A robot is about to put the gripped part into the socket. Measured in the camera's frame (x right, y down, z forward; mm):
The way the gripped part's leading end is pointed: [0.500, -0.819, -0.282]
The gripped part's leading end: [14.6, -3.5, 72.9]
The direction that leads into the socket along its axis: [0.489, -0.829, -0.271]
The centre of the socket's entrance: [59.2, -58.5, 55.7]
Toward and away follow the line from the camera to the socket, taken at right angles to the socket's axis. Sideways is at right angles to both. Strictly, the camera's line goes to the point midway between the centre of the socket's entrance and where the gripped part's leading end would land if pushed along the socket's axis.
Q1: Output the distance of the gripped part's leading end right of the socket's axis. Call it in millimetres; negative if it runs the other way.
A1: -10
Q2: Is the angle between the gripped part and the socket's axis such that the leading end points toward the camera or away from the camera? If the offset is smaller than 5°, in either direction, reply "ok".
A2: ok
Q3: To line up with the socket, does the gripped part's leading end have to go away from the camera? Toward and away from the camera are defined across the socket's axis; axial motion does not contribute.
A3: Yes
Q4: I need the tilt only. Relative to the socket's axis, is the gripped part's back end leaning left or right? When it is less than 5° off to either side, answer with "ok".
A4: ok
